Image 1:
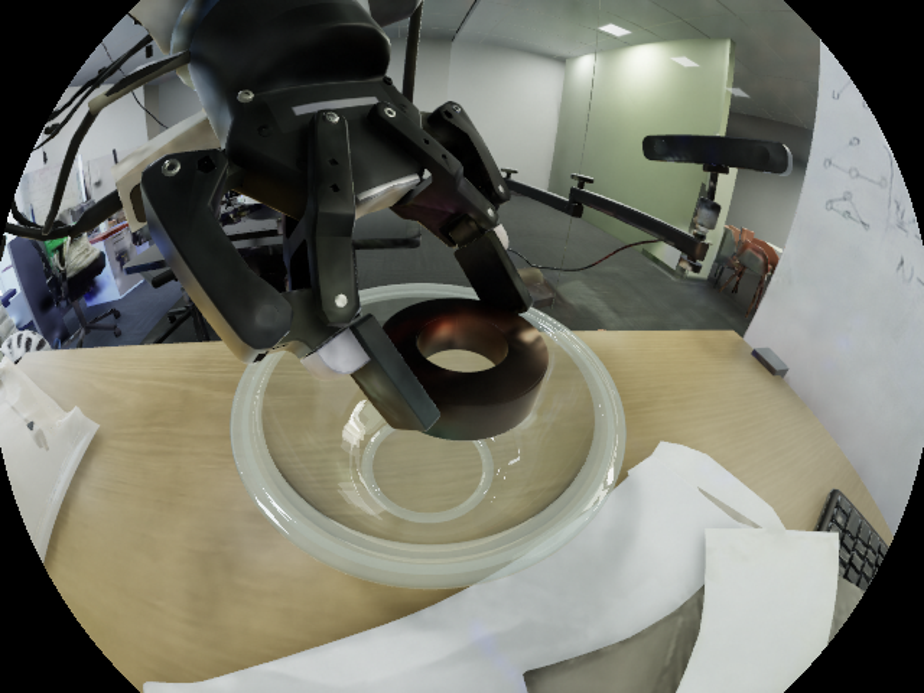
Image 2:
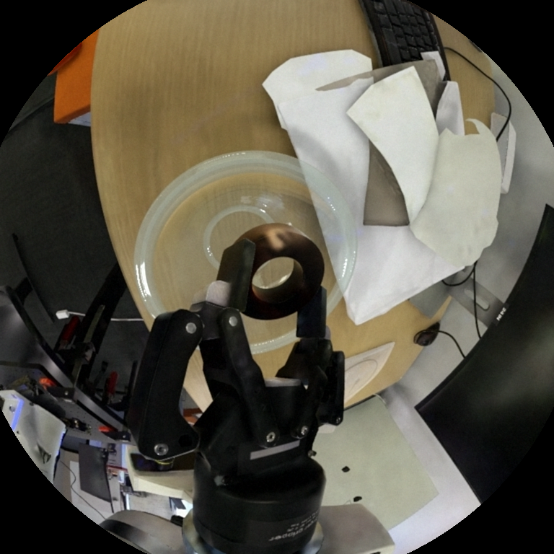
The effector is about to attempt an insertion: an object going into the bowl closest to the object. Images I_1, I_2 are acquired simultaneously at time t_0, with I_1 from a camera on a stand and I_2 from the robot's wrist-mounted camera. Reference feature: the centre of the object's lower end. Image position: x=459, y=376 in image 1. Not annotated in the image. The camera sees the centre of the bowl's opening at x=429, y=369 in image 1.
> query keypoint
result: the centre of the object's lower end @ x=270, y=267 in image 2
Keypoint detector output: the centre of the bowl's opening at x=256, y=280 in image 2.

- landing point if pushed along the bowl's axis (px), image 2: x=268, y=264
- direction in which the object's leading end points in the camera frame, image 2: [-0.31, -0.52, 0.80]
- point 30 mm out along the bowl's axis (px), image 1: x=431, y=310
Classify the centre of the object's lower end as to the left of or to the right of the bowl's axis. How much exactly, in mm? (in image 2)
right, 13 mm
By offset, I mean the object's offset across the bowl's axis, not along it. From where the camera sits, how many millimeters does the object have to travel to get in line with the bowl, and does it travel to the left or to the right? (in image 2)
13 mm, to the left
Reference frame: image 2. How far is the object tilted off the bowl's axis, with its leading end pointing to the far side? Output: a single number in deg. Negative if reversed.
-1
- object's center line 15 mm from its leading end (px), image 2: x=277, y=278
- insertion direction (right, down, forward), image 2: [-0.29, -0.52, 0.81]
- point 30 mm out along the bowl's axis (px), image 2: x=266, y=305
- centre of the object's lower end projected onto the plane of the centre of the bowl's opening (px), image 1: x=458, y=384
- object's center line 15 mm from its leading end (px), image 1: x=462, y=348
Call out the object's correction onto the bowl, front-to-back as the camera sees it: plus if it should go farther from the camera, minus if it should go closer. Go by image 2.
+8 mm
